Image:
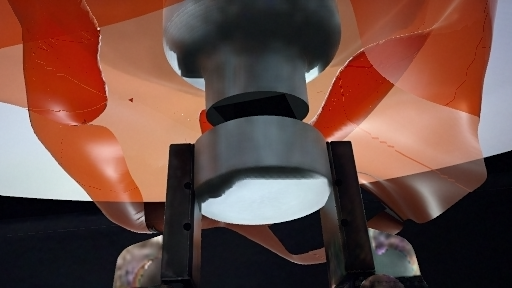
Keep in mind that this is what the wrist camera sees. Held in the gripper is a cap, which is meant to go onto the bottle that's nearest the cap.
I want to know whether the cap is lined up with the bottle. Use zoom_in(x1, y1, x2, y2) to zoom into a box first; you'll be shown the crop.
zoom_in(140, 58, 370, 288)
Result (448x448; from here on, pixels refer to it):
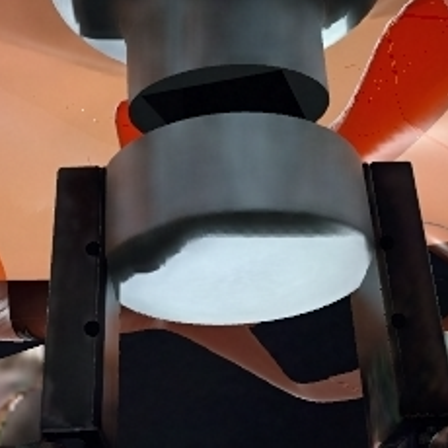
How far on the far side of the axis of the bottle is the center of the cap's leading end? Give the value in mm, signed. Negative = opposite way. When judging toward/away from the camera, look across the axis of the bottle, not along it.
1.5
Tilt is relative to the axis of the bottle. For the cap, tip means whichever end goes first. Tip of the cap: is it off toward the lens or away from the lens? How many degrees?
Away from the lens, 11°
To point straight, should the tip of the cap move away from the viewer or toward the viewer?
toward
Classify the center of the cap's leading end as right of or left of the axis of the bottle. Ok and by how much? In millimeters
left, 0.4 mm
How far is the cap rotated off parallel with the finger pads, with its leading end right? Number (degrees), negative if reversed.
-1
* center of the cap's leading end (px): (232, 187)
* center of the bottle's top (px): (229, 111)
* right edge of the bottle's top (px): (330, 103)
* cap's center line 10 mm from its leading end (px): (236, 247)
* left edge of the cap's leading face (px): (102, 197)
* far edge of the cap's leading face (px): (236, 244)
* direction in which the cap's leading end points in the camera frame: [-0.06, -0.85, 0.52]
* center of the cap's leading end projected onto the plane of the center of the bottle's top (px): (226, 115)
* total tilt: 11 deg
